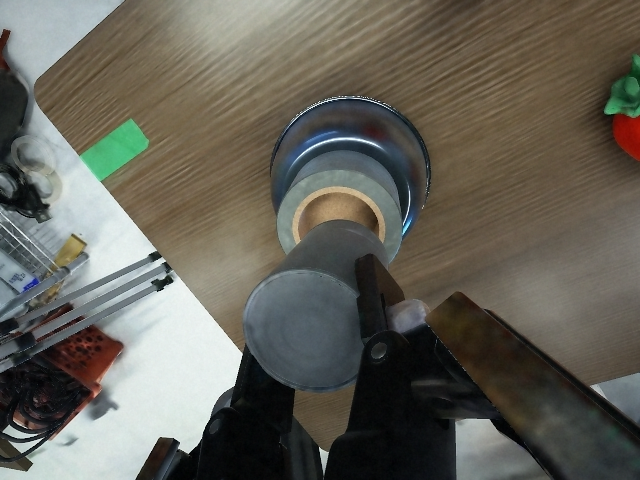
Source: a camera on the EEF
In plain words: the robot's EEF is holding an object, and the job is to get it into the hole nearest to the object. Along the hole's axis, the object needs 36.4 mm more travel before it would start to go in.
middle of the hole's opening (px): [338, 230]
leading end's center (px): [341, 264]
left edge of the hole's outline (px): [298, 224]
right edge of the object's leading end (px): [388, 274]
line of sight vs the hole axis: 26°
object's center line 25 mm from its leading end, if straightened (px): [337, 295]
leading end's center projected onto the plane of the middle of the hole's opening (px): [346, 230]
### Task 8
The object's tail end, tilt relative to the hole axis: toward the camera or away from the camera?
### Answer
toward
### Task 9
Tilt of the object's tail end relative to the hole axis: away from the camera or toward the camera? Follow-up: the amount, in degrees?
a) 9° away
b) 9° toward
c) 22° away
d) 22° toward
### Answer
b
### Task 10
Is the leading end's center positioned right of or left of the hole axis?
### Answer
right
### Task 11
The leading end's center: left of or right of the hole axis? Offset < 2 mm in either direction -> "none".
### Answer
right
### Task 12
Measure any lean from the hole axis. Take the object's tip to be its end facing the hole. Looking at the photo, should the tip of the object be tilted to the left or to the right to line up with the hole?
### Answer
To the left.
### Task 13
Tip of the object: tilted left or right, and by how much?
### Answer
Right by 7°
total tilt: 11°
